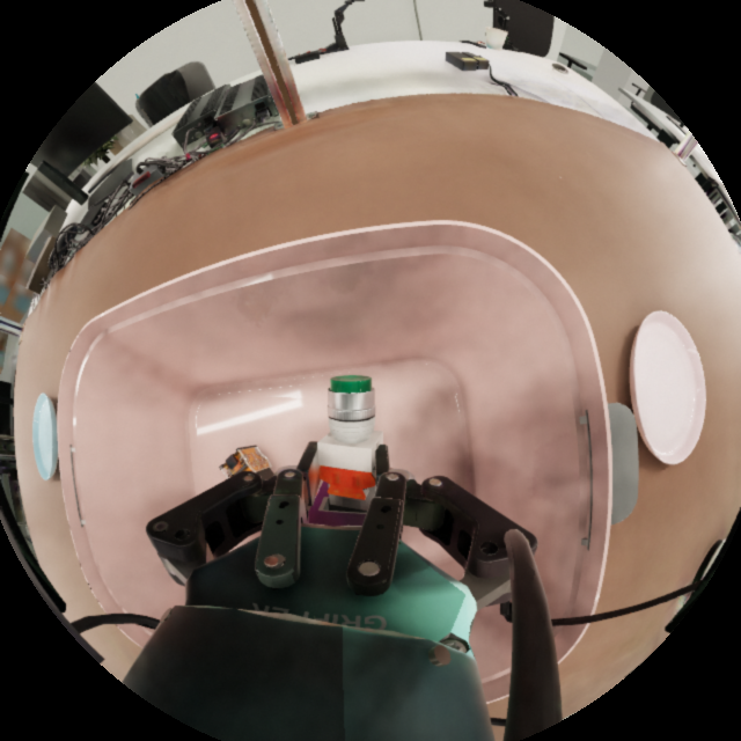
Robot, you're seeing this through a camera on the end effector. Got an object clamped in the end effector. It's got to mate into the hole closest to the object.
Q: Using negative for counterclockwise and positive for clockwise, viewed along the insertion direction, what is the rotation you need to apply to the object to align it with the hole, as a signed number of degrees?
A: -11°
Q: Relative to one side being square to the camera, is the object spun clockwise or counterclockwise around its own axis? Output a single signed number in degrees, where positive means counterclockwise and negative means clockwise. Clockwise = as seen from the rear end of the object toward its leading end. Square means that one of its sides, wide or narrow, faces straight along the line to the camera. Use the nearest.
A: -19
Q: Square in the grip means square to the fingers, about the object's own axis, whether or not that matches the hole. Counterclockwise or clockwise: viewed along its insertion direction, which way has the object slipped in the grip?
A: It has slipped clockwise in the grip.
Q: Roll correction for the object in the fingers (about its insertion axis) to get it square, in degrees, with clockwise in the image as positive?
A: -15°
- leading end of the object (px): (354, 504)
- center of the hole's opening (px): (351, 505)
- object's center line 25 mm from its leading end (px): (353, 470)
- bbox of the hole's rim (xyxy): [323, 498, 379, 513]
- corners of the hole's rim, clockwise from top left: (327, 498), (379, 500), (378, 513), (323, 509)
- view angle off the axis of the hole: 56 degrees
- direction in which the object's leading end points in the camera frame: [0.00, 0.99, 0.13]
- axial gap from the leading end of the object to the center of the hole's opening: 1.1 mm
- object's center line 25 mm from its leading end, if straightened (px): (353, 470)
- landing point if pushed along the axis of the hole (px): (354, 505)
